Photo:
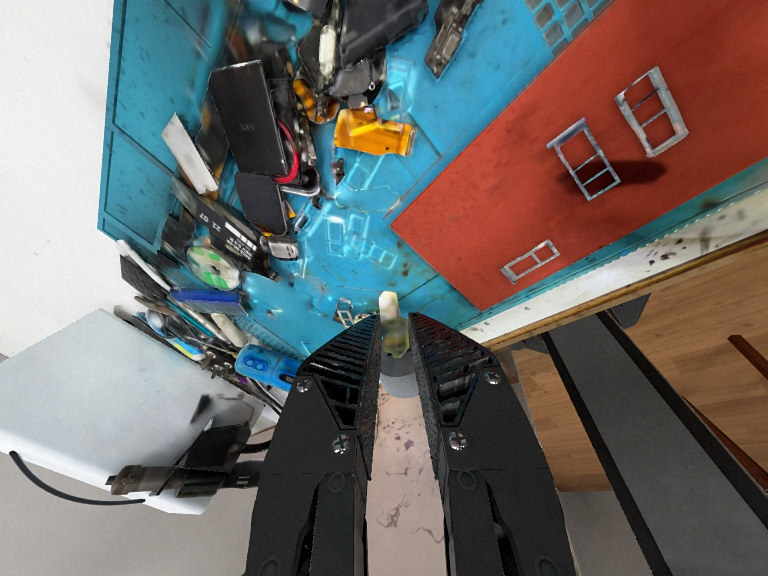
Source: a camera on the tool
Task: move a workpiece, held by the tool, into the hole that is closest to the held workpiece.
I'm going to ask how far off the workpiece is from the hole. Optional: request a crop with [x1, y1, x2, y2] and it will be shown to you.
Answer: [310, 290, 450, 430]
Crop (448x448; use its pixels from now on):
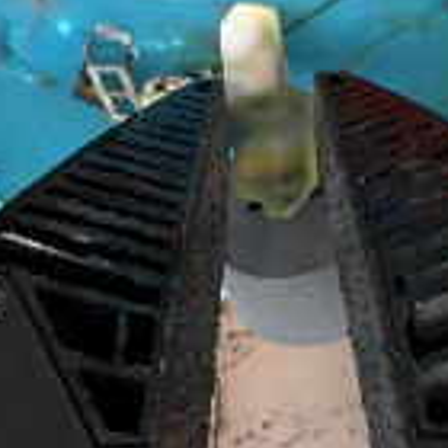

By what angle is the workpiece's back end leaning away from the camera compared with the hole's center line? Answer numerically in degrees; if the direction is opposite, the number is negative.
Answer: +6

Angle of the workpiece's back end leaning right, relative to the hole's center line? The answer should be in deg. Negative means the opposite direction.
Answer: +5

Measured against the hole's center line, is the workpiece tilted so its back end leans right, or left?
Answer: Right

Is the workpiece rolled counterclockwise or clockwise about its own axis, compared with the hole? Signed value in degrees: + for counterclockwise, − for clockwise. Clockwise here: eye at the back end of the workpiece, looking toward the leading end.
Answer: +1

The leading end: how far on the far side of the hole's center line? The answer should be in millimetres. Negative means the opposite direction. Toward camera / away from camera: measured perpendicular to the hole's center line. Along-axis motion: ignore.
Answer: -5

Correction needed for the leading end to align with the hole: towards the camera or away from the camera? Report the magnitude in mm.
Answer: Away, 5 mm

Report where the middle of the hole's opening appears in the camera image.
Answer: (286, 199)

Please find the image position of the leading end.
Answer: (283, 216)

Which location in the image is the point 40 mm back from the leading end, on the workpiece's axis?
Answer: (242, 32)

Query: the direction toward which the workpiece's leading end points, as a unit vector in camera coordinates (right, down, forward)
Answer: [0.20, 0.88, 0.43]

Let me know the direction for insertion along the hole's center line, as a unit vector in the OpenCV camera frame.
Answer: [0.26, 0.81, 0.53]

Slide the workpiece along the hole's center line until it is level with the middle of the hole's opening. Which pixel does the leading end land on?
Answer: (285, 220)

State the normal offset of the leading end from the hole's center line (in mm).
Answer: 5 mm
